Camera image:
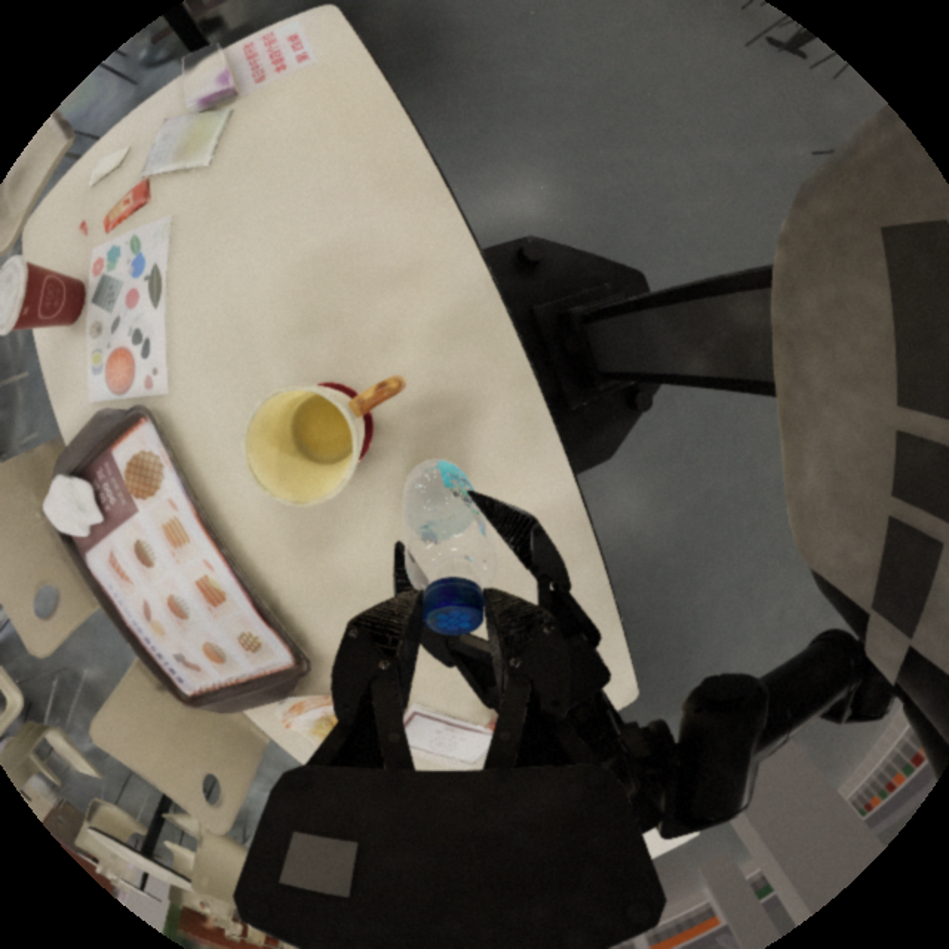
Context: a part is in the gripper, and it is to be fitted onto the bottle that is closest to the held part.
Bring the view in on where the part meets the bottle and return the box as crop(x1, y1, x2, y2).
crop(350, 520, 500, 670)
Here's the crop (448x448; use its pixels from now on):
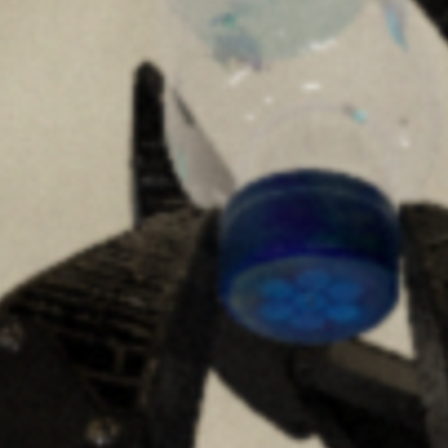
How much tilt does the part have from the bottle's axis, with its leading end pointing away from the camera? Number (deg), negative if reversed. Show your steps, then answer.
Leading end at (310, 223)
10 mm back along its center line: (310, 269)
If it were straight, that would be at (316, 254)
The difference has a component of 15.5 px farther from the camera
At about 4.79 px/mm, that's 15.5 / 4.79 = 3.2 mm
Its tail end leans asin(3.2 / 10) = 19° that way, so its leading end points closer to the camera
=> -19
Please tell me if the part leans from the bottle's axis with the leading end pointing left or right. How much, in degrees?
right, 9°
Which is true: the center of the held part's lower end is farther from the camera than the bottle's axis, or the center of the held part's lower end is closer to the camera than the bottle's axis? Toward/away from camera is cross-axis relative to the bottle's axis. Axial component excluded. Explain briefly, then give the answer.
Leading end at (310, 223), bottle at (327, 213)
Gap along the axis ≈ 7.8 mm
Pushed straight on, it lands at (305, 200)
Its miss has a component of 17.4 px closer to the camera
Scale that way ≈ 4.6 px/mm
Offset = 17.4 / 4.6 = 3.8 mm
=> closer
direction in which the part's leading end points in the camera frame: [-0.04, -0.57, 0.82]
